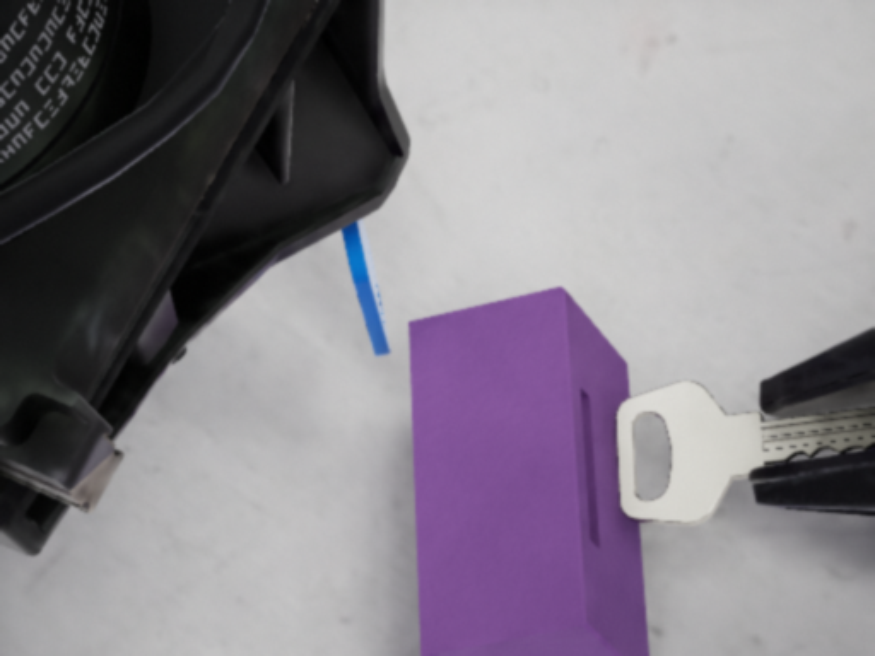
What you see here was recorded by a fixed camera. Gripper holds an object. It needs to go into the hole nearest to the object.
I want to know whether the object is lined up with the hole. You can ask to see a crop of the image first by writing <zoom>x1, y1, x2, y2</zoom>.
<zoom>405, 186, 875, 656</zoom>
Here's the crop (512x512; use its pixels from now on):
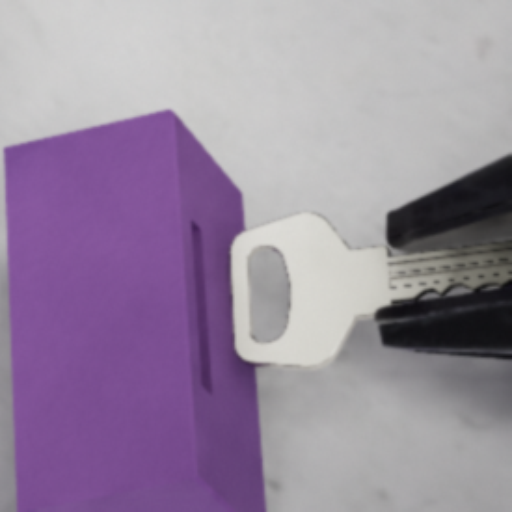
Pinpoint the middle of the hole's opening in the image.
(201, 306)
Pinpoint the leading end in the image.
(232, 299)
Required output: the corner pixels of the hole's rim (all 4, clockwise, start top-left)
(190, 218), (201, 230), (212, 396), (201, 386)
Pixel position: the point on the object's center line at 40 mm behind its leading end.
(483, 268)
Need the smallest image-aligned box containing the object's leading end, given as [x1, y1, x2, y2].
[227, 235, 237, 364]
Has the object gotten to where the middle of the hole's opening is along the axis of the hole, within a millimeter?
Yes
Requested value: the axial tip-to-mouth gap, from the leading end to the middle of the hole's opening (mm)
1.0 mm
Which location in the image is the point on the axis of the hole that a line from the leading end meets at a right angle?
(207, 305)
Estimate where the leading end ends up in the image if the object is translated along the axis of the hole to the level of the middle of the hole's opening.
(226, 301)
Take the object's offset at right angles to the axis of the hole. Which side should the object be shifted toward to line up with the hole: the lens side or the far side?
the lens side
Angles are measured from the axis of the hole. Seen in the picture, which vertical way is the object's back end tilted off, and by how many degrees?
Down, 5°
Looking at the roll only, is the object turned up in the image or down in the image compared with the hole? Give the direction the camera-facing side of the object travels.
Down
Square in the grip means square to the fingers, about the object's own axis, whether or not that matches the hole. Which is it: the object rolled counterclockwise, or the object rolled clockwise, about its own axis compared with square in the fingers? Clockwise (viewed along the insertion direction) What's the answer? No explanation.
Clockwise
